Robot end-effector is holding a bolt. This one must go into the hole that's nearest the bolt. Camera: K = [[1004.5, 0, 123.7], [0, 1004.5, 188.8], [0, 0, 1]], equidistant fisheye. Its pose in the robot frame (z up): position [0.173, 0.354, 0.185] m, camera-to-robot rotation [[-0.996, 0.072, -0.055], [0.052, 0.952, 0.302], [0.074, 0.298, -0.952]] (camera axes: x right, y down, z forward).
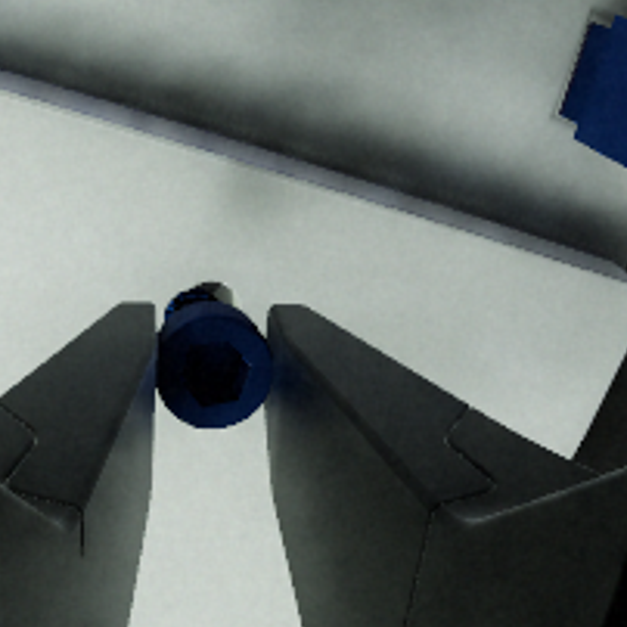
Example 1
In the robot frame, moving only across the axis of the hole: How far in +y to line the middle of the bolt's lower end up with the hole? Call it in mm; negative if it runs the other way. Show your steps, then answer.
Move right ≈ 2.5 mm, along [-0.96, -0.28, 0.00]
Move away from the camera ≈ 7.3 mm, along [-0.28, 0.96, 0.00]
y: 2.5 × -0.28 + 7.3 × 0.96 = 6.3 mm
Answer: 6.3

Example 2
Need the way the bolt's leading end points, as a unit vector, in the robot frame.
[-0.05, 0.22, -0.97]

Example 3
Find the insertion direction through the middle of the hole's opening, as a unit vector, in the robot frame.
[0.00, 0.00, -1.00]

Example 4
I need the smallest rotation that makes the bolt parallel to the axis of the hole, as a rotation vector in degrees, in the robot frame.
[-13, -3, 0]

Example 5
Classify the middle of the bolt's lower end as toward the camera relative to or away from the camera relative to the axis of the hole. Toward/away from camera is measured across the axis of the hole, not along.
Toward

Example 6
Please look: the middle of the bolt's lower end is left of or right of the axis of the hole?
Left

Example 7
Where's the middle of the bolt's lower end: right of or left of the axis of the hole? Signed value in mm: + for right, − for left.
-2.5

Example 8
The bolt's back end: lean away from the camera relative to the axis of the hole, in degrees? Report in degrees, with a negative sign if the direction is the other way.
-13

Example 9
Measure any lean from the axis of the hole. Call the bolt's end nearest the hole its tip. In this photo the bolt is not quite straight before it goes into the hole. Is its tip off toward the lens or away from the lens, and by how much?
Away from the lens, 13°

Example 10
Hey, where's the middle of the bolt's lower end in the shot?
(193, 317)

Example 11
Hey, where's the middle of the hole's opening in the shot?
(209, 309)

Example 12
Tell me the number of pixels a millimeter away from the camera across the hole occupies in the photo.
6.0

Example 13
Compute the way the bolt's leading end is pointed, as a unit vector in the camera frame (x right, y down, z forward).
[-0.01, -0.08, 1.00]

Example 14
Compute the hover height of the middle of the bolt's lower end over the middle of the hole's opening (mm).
15.8

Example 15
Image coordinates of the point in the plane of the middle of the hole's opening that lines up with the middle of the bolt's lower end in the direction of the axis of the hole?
(178, 273)

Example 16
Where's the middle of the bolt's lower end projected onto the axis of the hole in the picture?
(227, 357)

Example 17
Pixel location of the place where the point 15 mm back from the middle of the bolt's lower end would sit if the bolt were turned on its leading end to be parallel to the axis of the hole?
(211, 370)
